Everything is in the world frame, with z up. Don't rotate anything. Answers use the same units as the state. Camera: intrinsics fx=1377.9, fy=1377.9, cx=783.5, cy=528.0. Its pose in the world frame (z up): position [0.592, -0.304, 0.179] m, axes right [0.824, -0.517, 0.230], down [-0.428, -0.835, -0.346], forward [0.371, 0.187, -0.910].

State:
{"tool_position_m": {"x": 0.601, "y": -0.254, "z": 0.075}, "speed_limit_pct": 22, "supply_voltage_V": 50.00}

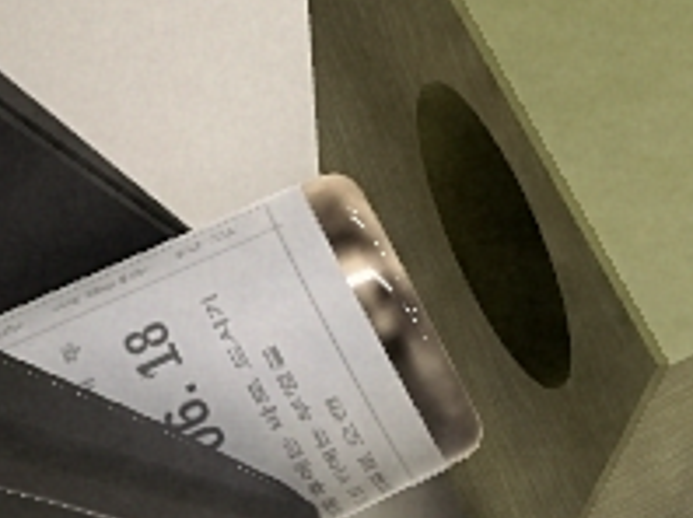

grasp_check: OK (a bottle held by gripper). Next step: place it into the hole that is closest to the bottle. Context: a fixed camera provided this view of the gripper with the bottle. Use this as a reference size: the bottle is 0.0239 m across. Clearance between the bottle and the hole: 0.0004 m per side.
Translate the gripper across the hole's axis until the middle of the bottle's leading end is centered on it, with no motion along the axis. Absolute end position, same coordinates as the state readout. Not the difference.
{"x": 0.601, "y": -0.253, "z": 0.080}
